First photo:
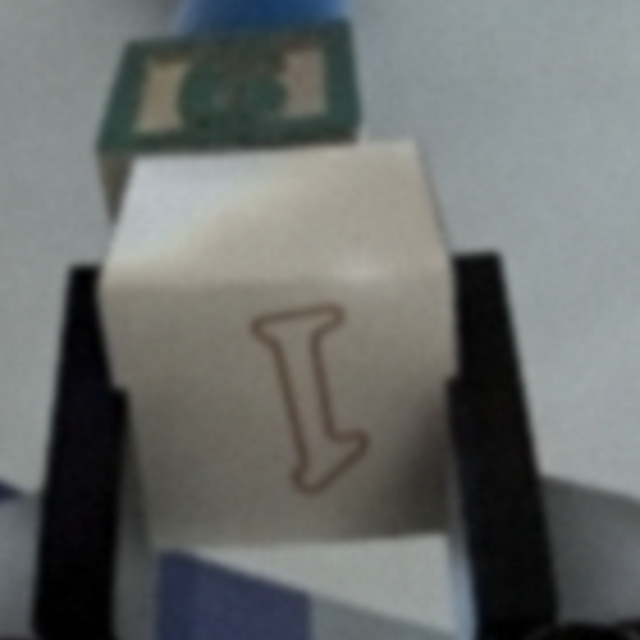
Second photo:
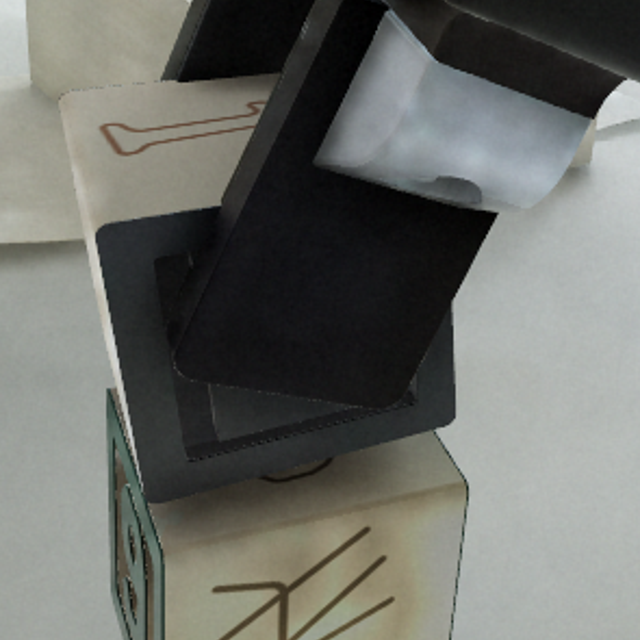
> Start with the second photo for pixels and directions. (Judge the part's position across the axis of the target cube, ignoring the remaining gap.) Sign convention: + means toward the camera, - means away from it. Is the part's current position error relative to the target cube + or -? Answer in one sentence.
The error is -.
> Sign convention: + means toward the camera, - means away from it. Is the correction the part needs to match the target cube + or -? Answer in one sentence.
The correction is +.
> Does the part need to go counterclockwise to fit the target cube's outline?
Yes
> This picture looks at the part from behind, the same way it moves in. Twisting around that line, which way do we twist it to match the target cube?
Counterclockwise.
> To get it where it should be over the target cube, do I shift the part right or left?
right
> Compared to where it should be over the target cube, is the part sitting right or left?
left
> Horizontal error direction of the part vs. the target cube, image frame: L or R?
L
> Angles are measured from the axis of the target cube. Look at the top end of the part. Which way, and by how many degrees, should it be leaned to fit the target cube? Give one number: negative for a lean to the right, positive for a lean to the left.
-6°
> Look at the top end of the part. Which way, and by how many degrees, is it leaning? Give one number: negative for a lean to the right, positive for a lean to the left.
+6°
